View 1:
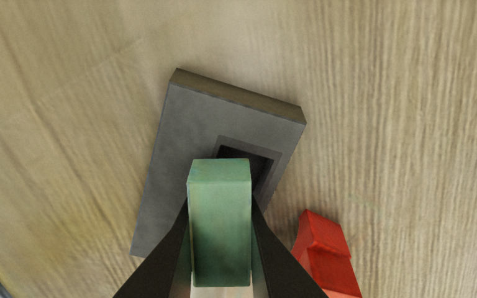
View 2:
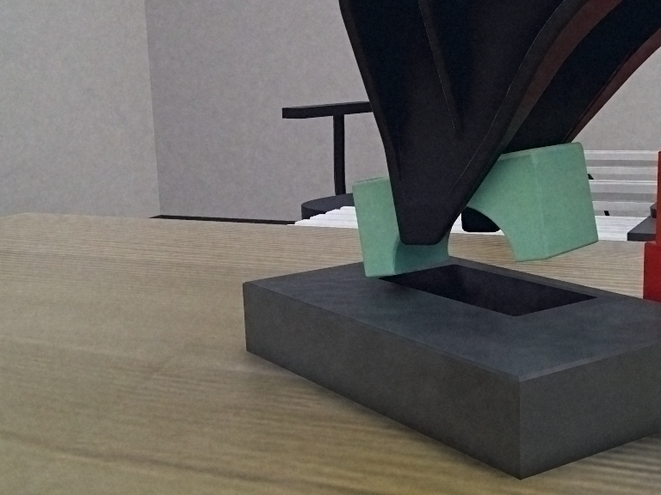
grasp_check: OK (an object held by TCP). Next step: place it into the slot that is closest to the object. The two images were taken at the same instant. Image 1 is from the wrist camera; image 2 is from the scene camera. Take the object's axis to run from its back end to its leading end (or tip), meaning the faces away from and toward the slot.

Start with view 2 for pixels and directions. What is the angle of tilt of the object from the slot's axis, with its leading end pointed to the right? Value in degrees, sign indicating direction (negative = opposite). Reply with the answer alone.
8.5
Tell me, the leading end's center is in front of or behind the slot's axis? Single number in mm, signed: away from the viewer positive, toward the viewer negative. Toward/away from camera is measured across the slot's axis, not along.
-5
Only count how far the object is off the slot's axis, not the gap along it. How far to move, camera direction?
5 mm away from the camera.
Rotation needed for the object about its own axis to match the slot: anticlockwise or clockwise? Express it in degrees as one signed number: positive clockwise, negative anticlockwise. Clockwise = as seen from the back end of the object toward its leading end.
18.4
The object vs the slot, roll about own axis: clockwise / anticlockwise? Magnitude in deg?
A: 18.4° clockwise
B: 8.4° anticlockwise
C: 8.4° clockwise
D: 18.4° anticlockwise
D
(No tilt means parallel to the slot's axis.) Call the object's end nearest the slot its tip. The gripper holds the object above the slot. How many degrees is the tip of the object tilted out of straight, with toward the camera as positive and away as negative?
+6.7°
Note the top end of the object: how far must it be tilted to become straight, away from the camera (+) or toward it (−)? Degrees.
-6.7°
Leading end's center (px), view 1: (222, 208)
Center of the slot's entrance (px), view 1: (230, 195)
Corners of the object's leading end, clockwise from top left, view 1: (193, 158), (249, 157), (248, 253), (198, 253)
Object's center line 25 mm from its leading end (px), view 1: (220, 233)
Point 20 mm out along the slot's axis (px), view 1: (229, 218)
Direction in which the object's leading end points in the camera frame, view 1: [-0.01, -0.33, 0.94]
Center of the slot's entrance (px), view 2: (481, 287)
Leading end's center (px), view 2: (479, 260)
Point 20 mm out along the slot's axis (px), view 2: (480, 219)
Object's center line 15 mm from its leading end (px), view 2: (470, 209)
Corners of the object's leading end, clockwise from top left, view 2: (364, 278), (421, 262), (600, 242), (550, 259)
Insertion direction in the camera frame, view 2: [0.04, 0.98, 0.19]
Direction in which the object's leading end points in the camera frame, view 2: [0.17, 0.98, 0.05]
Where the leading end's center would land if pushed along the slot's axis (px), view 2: (479, 291)
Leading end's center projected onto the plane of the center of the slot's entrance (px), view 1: (223, 198)
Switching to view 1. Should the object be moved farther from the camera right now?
No
